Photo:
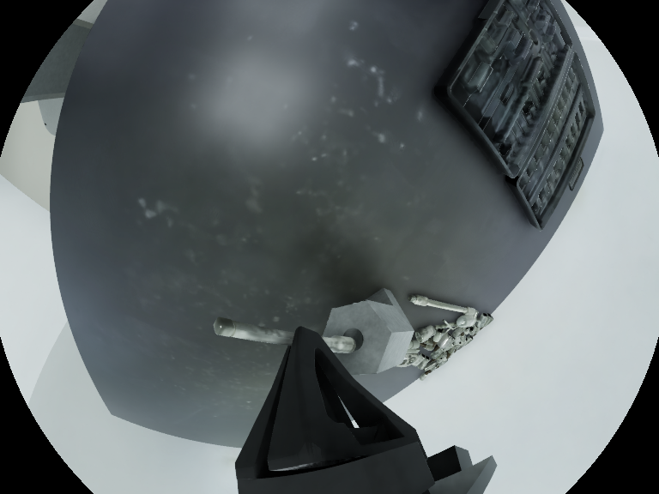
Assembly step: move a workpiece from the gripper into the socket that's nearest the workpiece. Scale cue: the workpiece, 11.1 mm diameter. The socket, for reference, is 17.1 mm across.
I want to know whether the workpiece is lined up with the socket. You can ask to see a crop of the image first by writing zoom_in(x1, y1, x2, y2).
zoom_in(300, 290, 400, 390)
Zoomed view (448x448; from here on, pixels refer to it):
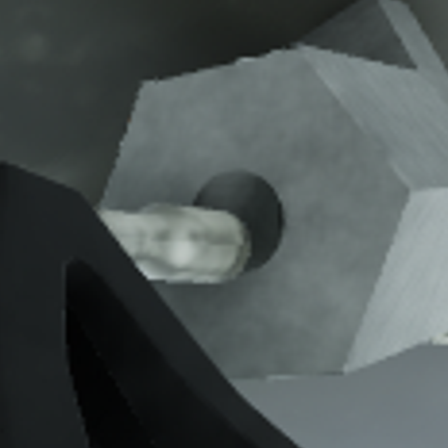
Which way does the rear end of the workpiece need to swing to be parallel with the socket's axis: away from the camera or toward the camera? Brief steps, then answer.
If it were straight, the workpiece would be seen about 31° from end-on
It's seen about 34° from end-on
Its rear end leans 34 - 31 = 3° away from the camera, so its leading end points toward the camera
Answer: toward
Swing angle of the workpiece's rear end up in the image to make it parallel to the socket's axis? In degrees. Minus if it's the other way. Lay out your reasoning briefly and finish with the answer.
Leading end at [224, 246]
20 mm back along its center line: [143, 240]
If it were straight, that would be at [150, 253]
The difference has a component of 13.2 px up in the image
At about 6.97 px/mm, that's 13.2 / 6.97 = 1.9 mm
Its rear end leans asin(1.9 / 20) = 5° that way, so its leading end points down in the image
Answer: -5
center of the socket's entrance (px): [236, 221]
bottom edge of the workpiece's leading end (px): [224, 281]
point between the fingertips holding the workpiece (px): [17, 206]
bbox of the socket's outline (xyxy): [190, 169, 284, 274]
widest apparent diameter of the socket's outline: 105 px
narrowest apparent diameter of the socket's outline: 94 px
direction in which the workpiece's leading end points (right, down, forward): [0.63, 0.37, 0.69]
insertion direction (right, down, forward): [0.58, 0.30, 0.76]
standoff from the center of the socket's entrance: 5.0 mm
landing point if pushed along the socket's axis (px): [240, 245]
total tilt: 6°
